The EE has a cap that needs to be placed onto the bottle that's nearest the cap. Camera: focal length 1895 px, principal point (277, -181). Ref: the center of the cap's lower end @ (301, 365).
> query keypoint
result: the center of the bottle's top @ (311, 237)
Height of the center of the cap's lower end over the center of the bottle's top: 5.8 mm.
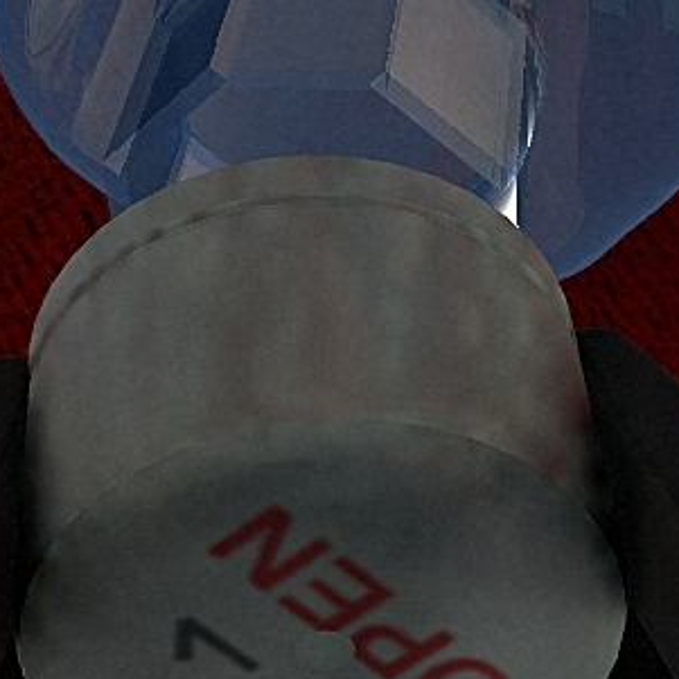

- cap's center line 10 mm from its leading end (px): (312, 499)
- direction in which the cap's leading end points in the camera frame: [-0.05, -0.48, 0.88]
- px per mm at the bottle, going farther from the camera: 12.7
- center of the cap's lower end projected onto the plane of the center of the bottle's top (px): (315, 298)
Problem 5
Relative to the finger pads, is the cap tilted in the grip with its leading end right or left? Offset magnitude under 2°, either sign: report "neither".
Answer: neither
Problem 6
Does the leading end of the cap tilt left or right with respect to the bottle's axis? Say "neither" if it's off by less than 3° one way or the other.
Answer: left
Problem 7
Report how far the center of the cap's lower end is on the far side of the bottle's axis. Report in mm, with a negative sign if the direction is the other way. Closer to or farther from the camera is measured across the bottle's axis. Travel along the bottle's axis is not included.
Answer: 4.7
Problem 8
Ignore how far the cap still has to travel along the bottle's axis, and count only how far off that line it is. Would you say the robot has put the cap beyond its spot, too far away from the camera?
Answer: Yes
